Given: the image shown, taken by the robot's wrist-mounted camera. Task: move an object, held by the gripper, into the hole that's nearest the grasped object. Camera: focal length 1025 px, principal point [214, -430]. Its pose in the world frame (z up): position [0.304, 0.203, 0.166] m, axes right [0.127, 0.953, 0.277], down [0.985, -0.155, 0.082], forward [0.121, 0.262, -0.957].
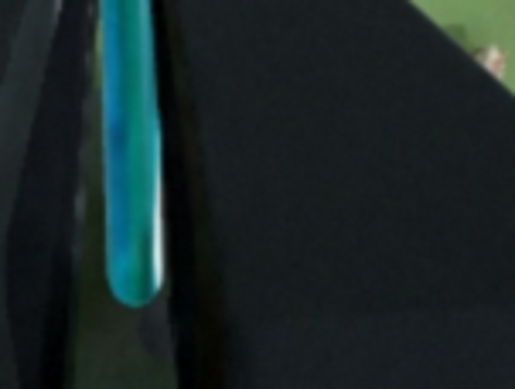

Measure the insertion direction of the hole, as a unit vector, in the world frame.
[1.00, 0.00, 0.00]
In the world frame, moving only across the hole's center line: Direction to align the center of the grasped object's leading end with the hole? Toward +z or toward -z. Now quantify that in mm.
+z, 5 mm
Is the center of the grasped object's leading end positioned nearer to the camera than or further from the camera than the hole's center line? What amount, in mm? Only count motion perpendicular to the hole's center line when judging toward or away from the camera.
Further, 4 mm
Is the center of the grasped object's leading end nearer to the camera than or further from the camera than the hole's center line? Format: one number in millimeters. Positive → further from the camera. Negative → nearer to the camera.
4
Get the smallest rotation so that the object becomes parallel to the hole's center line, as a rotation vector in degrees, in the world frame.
[0, -2, 6]
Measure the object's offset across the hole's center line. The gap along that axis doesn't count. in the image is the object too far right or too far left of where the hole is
too far left
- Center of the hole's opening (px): [169, 327]
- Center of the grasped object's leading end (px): [134, 284]
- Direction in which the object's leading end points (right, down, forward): [0.01, 0.99, 0.12]
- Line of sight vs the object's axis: 48 degrees
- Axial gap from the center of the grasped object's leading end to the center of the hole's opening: 3 mm
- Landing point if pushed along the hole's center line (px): [137, 304]
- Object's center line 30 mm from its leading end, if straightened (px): [99, 50]
